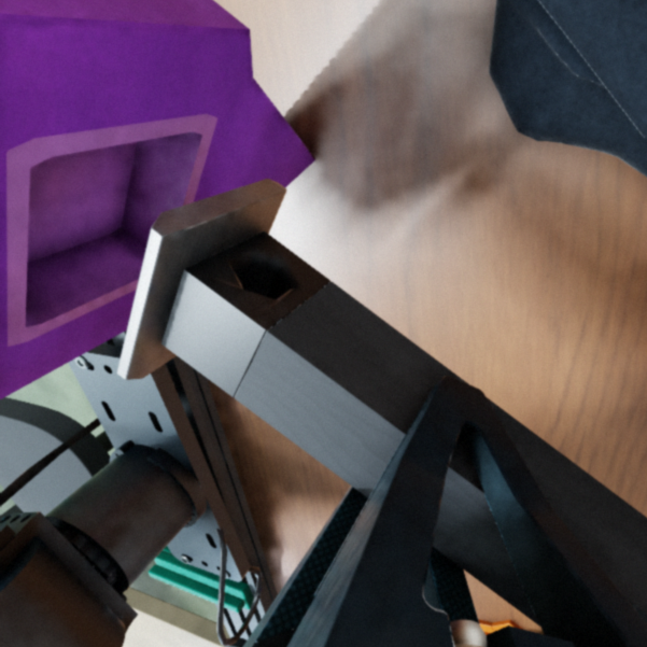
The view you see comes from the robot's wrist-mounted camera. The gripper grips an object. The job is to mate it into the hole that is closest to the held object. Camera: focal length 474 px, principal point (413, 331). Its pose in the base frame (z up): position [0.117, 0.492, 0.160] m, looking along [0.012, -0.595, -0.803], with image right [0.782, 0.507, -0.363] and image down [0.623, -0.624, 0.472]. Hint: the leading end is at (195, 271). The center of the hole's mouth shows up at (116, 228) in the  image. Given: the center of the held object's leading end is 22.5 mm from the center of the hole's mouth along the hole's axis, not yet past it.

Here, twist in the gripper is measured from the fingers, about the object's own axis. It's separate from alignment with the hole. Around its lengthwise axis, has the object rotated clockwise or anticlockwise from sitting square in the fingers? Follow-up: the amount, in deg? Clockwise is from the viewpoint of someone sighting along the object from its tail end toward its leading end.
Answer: 2° clockwise
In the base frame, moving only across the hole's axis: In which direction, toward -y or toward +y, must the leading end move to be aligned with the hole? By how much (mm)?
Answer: 2.7 mm -y
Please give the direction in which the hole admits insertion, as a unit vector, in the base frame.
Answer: [-1.00, 0.00, 0.00]
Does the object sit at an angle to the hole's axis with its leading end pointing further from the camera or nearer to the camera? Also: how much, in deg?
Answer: 1° further
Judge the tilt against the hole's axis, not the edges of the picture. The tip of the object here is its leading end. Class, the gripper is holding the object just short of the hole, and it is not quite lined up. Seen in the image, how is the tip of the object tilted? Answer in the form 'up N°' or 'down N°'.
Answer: down 2°
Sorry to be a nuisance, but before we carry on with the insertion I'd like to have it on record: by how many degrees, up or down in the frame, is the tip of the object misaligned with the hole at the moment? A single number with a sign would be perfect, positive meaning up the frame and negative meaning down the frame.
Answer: -2°
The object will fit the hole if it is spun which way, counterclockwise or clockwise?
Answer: counterclockwise
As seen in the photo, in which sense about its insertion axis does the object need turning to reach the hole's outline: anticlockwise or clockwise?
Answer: anticlockwise
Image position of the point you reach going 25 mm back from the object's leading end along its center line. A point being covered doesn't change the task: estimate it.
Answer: (272, 328)
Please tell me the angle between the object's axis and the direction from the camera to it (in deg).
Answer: 67
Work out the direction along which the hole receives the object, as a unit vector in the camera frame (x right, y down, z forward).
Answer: [-0.78, -0.62, -0.01]
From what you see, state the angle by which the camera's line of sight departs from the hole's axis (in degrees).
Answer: 59
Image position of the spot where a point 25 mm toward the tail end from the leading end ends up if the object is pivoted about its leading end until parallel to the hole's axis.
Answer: (271, 330)
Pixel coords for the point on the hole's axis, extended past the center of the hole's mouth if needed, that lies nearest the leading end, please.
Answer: (185, 282)
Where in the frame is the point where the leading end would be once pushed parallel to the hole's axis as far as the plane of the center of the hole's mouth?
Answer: (127, 216)
